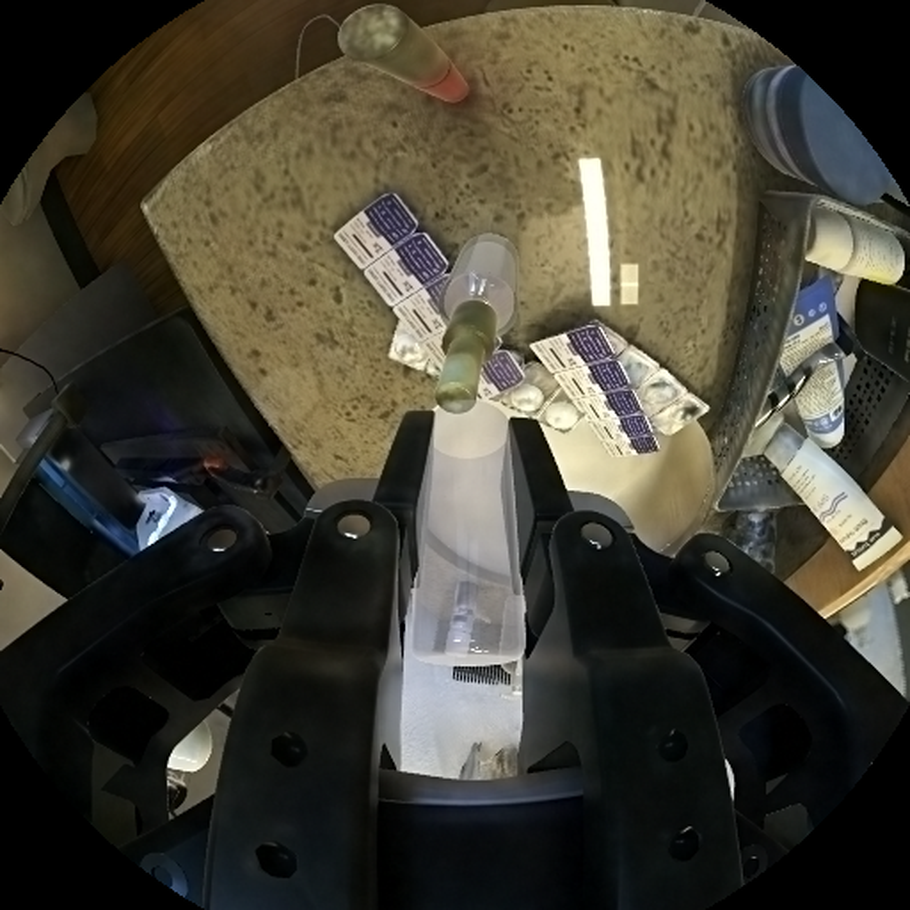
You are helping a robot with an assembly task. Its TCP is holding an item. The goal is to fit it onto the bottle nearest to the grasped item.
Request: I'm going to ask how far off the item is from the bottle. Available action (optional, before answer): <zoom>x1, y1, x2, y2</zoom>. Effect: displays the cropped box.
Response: <zoom>330, 320, 660, 650</zoom>
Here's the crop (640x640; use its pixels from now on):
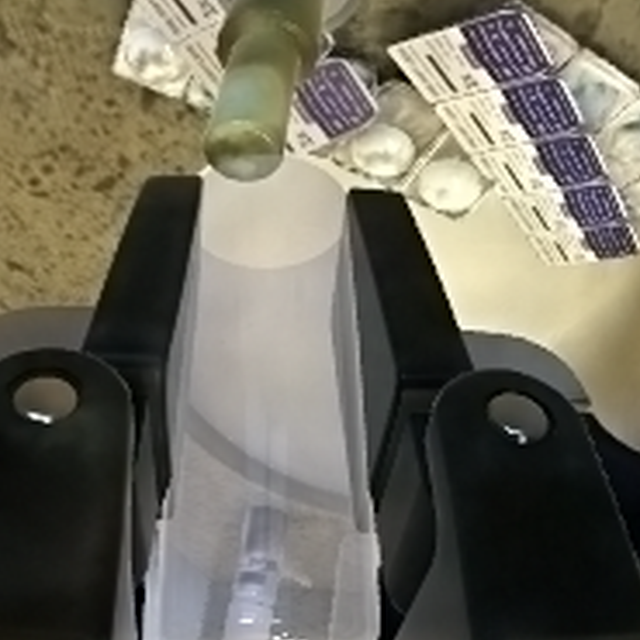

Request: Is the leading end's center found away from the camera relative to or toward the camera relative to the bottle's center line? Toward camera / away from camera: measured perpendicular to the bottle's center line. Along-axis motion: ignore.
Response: Toward

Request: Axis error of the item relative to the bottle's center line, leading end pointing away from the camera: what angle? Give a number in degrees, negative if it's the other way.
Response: 1

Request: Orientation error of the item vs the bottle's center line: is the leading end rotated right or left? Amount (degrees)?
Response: Left, 8°

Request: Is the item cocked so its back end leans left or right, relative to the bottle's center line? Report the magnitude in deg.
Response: Right, 8°
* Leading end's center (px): (266,215)
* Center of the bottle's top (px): (241,155)
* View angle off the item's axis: 45°
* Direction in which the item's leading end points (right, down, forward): [0.02, -0.76, 0.65]

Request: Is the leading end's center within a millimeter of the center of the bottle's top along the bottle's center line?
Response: No
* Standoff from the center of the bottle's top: 14.0 mm
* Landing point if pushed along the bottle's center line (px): (280,147)
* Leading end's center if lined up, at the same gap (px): (224,223)
